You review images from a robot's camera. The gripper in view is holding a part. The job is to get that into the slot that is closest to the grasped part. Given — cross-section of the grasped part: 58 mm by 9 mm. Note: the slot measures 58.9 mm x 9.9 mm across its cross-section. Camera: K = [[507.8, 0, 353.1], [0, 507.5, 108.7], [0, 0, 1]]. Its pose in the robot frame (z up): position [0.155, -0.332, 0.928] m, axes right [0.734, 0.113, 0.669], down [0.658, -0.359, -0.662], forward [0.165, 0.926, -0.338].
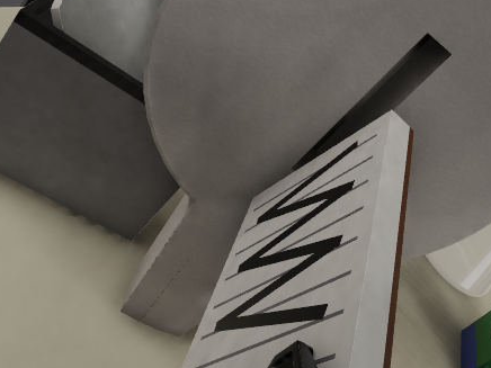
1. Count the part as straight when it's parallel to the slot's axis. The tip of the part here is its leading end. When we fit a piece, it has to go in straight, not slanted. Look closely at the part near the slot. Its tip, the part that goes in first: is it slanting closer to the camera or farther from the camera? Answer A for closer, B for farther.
A
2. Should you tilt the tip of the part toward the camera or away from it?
away
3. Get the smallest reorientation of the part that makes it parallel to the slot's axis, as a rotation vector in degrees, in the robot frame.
[-13, -3, 5]
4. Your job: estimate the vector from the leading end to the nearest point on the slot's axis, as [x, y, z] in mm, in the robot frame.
[1.3, 0.3, 17.0]
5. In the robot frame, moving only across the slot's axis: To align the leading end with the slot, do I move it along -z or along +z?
+z
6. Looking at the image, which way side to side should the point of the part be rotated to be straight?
Left
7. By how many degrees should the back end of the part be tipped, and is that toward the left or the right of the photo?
13°, toward the right.
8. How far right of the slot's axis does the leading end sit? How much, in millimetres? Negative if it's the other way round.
-13
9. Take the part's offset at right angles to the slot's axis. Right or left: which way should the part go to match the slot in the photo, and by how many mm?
Right, 13 mm
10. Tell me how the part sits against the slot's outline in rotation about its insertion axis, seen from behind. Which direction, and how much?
Clockwise, 5 degrees
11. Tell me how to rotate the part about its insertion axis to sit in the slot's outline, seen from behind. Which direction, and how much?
Counterclockwise, 5 degrees
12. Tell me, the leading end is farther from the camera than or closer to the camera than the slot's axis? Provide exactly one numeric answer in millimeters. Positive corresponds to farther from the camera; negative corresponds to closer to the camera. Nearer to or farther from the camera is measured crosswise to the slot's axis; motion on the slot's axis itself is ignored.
11
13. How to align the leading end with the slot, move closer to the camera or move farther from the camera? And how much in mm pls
11 mm closer
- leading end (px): [326, 167]
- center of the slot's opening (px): [367, 114]
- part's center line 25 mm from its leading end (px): [306, 236]
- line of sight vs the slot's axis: 31 deg
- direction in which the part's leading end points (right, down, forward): [0.16, -0.60, 0.78]
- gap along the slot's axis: 9 mm
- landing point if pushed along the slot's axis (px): [325, 149]
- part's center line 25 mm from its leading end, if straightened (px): [328, 228]
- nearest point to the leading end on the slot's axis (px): [369, 131]
